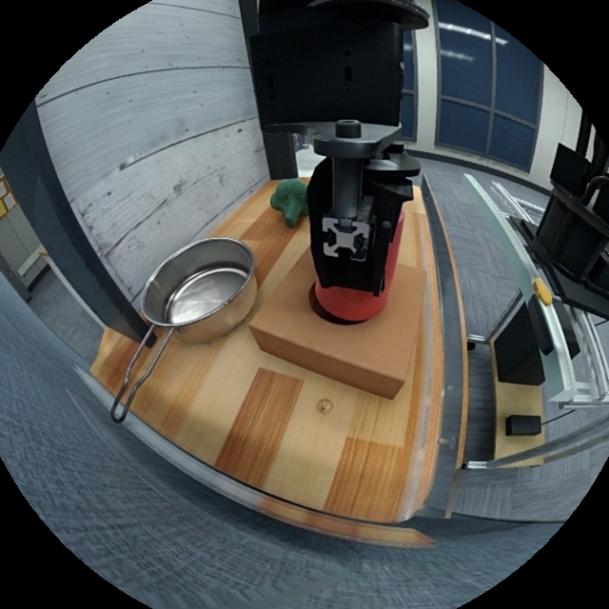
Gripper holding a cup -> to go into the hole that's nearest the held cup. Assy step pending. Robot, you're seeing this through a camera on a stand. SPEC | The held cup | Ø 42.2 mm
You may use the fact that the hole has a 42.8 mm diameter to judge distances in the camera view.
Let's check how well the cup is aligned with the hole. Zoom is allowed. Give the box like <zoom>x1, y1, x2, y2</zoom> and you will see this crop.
<zoom>220, 240, 400, 420</zoom>
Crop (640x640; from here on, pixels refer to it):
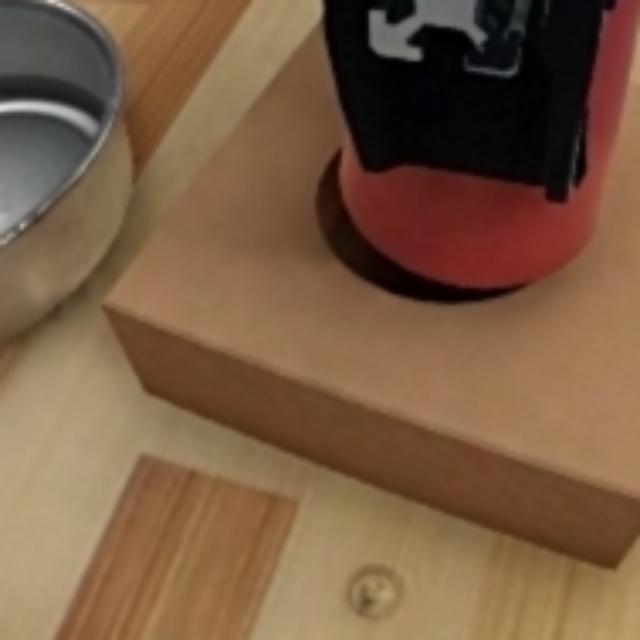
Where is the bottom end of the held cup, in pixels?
(472, 180)
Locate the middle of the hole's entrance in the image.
(447, 195)
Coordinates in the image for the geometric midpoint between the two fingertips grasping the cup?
(508, 74)
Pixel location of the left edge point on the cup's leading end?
(340, 166)
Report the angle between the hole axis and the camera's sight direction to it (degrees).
43.4°
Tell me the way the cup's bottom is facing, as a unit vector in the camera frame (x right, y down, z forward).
[0.02, 0.63, 0.78]
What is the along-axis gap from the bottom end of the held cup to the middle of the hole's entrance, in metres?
0.0030 m
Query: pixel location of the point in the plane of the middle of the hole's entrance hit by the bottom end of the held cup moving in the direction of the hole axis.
(471, 193)
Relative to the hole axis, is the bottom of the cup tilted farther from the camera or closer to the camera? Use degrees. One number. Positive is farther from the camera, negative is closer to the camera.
1.5
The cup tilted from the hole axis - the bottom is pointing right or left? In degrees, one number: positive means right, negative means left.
-5.7
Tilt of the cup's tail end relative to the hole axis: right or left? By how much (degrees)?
right, 5.7°
